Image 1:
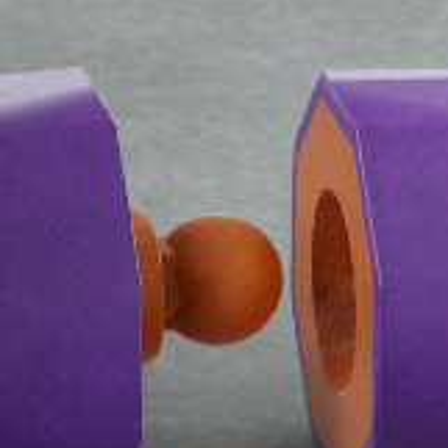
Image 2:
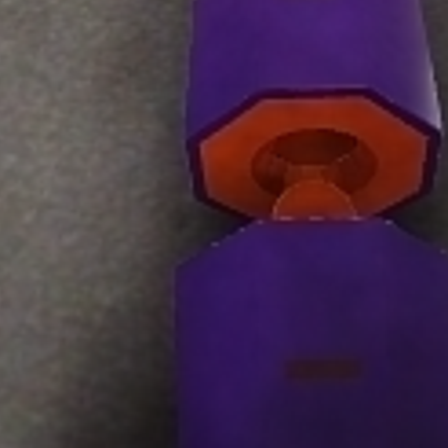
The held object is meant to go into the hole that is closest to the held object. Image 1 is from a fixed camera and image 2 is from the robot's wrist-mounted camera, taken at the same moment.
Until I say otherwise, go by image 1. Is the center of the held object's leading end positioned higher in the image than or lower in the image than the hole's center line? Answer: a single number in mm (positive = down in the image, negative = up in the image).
-1.6
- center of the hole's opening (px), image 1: (334, 290)
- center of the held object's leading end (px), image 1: (282, 274)
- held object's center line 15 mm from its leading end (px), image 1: (102, 288)
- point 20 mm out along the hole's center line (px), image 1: (95, 308)
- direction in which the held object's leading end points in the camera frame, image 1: [0.96, -0.08, 0.28]
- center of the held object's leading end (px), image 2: (312, 187)
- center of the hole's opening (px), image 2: (313, 166)
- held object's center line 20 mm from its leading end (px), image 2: (317, 324)
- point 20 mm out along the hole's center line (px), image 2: (319, 298)
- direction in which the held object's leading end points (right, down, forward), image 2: [-0.02, -0.91, 0.41]
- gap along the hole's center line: 4.4 mm
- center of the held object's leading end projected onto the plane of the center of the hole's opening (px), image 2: (311, 159)
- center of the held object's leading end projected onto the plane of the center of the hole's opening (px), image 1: (333, 271)
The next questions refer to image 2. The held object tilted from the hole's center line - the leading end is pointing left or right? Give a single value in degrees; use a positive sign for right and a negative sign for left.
0
